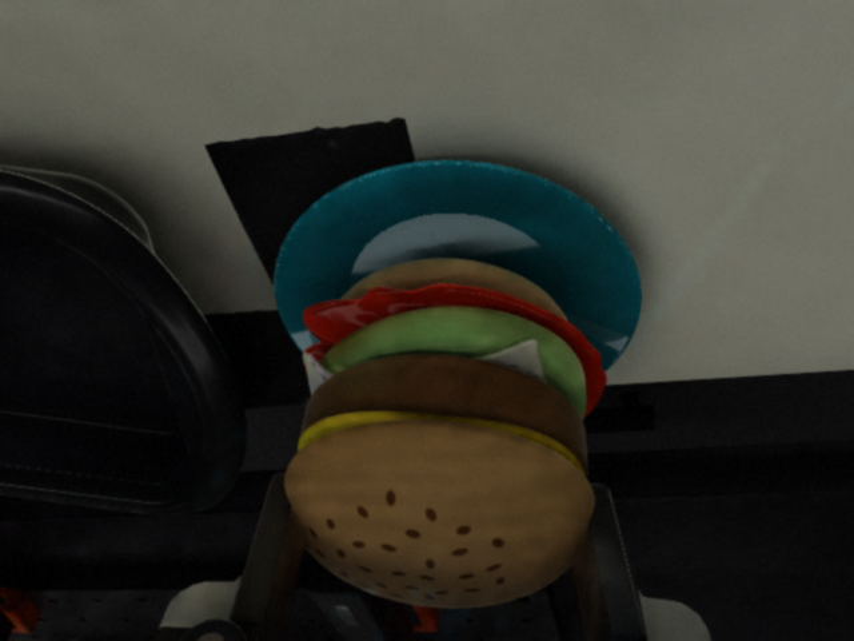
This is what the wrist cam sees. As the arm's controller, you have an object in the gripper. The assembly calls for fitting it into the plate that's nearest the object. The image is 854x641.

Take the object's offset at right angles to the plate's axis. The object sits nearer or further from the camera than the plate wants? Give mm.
Further, 1.0 mm.

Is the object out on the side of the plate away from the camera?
Yes

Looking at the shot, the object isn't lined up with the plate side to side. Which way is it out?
Left

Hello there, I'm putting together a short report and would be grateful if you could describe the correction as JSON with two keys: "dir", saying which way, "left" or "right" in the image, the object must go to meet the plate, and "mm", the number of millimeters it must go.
{"dir": "right", "mm": 0.9}

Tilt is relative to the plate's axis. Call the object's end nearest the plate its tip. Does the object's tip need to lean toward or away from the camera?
It needs to lean away from the camera.

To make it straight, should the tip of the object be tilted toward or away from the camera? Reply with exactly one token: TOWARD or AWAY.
AWAY

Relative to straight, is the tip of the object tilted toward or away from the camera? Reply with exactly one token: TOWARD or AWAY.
TOWARD
